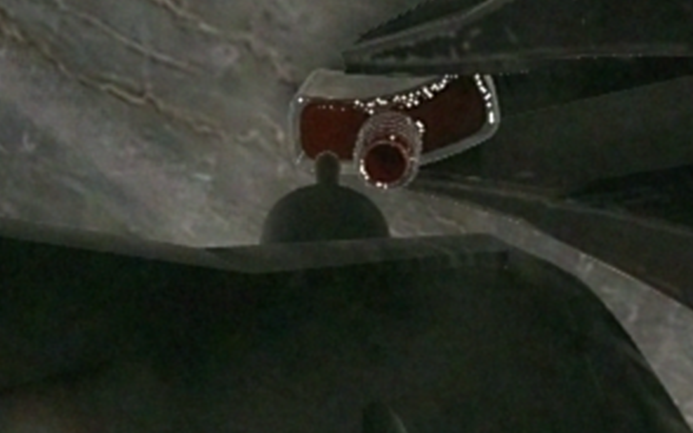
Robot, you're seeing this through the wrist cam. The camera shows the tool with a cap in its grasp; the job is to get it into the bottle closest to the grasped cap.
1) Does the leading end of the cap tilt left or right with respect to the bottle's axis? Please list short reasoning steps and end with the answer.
Leading end at (327, 162)
20 mm back along its center line: (325, 224)
If it were straight, that would be at (305, 223)
The difference has a component of 19.8 px right
At about 8.25 px/mm, that's 19.8 / 8.25 = 2.4 mm
Its tail end leans asin(2.4 / 20) = 7° that way, so its leading end points left
Final answer: Left
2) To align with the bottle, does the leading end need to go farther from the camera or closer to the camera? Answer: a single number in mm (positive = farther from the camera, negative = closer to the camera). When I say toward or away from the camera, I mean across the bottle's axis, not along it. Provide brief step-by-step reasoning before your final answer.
Leading end at (327, 162), bottle at (385, 163)
Gap along the axis ≈ 23.4 mm
Pushed straight in, it lands at (346, 111)
Its miss has a component of 40.1 px closer to the camera
Scale that way ≈ 5.46 px/mm
Offset = 40.1 / 5.46 = 7.3 mm
Final answer: 7.3
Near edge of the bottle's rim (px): (390, 144)
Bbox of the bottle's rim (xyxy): [364, 144, 405, 183]
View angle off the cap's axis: 22 deg
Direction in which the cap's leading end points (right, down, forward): [0.01, -0.48, 0.88]
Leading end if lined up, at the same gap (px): (374, 222)
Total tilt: 7 deg
